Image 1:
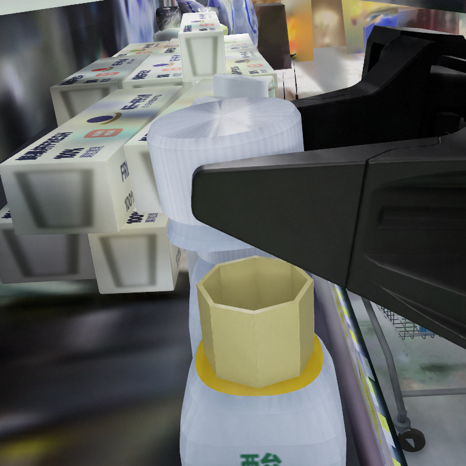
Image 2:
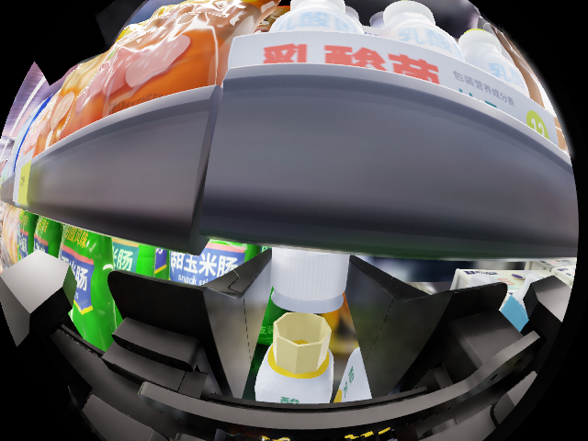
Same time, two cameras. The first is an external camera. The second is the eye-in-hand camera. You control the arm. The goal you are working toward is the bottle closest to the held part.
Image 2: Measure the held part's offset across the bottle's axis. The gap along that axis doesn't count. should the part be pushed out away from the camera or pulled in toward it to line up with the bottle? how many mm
pulled in toward the camera, 3.4 mm
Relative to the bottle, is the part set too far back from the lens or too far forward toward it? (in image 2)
Too far back from the lens, 3.4 mm.
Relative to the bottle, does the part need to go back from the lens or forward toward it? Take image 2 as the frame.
Forward toward the lens, 3.4 mm.
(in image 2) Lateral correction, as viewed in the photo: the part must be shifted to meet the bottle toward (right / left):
Left
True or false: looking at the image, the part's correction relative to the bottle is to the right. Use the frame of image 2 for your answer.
False
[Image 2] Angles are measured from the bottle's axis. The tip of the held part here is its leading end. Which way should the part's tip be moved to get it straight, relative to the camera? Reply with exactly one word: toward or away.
away
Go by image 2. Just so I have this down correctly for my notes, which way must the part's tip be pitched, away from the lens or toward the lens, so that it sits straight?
Away
